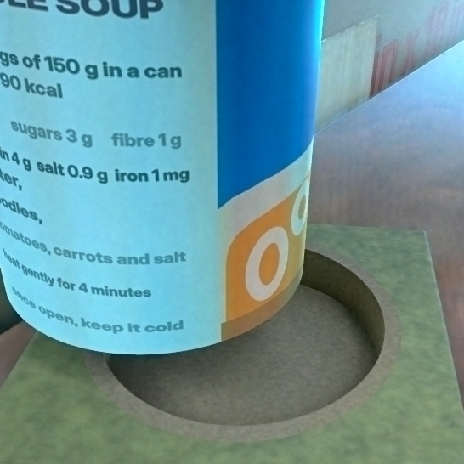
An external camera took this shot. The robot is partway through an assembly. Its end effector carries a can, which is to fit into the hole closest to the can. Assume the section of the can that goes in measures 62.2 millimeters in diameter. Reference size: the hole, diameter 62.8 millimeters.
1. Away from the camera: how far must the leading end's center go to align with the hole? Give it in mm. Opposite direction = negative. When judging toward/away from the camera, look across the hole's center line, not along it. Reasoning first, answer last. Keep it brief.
Leading end at (162, 259), hole at (246, 315)
Gap along the axis ≈ 11.9 mm
Pushed straight in, it lands at (166, 301)
Its miss has a component of 19.8 px away from the camera
Scale that way ≈ 2.76 px/mm
Offset = 19.8 / 2.76 = 7.2 mm
Final answer: -7.2
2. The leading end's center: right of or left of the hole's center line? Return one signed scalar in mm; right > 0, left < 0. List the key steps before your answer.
Leading end at (162, 259), hole at (246, 315)
Gap along the axis ≈ 11.9 mm
Pushed straight in, it lands at (166, 301)
Its miss has a component of 79.8 px left
Scale that way ≈ 4.46 px/mm
Offset = 79.8 / 4.46 = 17.9 mm
Final answer: -17.9
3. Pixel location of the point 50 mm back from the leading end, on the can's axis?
(146, 24)
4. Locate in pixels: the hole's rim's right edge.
(380, 306)
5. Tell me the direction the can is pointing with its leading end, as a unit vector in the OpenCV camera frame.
[-0.08, 0.84, 0.53]
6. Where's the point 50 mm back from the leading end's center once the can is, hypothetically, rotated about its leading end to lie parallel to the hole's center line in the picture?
(139, 25)
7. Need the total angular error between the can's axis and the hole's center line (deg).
1°
